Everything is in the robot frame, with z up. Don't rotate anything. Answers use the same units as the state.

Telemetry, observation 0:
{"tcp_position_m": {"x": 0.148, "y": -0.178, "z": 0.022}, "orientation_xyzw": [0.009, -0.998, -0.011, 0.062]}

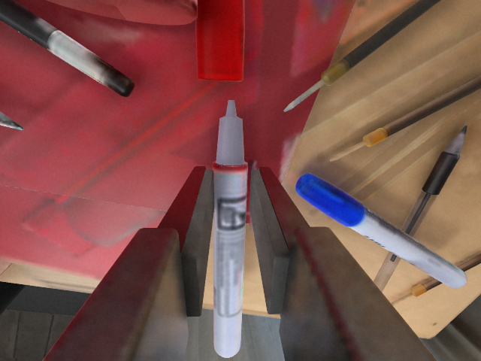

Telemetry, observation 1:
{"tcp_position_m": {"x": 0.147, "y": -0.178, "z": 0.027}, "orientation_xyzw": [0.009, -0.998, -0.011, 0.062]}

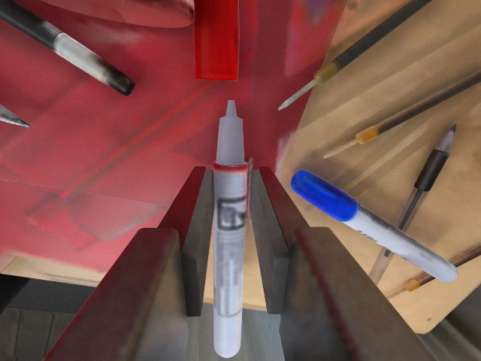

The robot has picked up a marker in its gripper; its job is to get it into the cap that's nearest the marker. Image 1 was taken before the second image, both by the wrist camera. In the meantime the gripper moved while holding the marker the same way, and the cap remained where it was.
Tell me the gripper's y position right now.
-0.178
